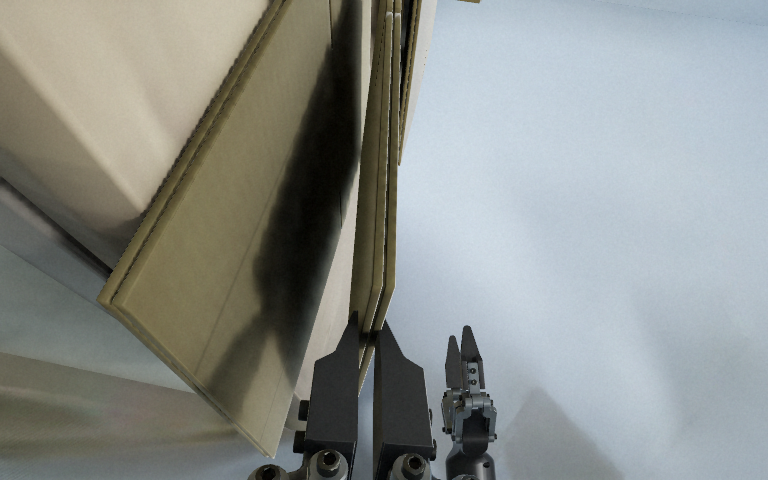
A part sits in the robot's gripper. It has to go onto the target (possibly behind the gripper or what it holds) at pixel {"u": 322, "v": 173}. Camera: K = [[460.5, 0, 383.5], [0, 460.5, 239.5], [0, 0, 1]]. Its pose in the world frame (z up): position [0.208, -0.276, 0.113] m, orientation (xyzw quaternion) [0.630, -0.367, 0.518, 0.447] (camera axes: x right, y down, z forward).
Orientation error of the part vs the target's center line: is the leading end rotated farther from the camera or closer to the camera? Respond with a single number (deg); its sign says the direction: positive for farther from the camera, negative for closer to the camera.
-9
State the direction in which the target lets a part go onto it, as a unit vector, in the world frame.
[0.00, 0.00, -1.00]
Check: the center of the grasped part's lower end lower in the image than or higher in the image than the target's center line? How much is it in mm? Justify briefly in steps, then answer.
Leading end at [362, 186], target at [322, 173]
Gap along the axis ≈ 24.7 mm
Pushed straight on, it lands at [319, 178]
Its miss has a component of 5.4 px down in the image
Scale that way ≈ 1.79 px/mm
Offset = 5.4 / 1.79 = 3.0 mm
Answer: 3.0 mm lower
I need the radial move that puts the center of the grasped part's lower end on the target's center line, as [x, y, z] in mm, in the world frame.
[4.7, -2.8, 0.0]
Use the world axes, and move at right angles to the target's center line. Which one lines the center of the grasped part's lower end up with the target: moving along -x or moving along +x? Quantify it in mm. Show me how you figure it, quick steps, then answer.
Move down in the image ≈ -3.0 mm, along [-0.90, -0.43, 0.00]
Move farther from the camera ≈ 4.5 mm, along [0.43, -0.90, 0.00]
x: -3.0 × -0.9 + 4.5 × 0.43 = 4.6 mm
Answer: 4.6 mm +x
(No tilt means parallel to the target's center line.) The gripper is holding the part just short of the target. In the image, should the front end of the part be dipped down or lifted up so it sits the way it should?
up
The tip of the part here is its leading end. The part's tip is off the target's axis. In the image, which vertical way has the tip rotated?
Down
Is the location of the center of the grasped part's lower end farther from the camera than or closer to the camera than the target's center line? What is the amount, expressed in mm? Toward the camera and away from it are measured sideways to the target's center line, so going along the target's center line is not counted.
Can't tell exactly from this view: somewhere between 8.0 mm closer and 3.0 mm farther. I'd look again from closer, or from another side.
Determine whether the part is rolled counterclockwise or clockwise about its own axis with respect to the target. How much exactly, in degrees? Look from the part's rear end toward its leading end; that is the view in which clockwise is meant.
0°
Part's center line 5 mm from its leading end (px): [371, 187]
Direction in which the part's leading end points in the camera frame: [-0.99, -0.10, -0.09]
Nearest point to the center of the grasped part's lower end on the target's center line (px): [364, 181]
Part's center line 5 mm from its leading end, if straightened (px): [371, 188]
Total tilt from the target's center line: 10°
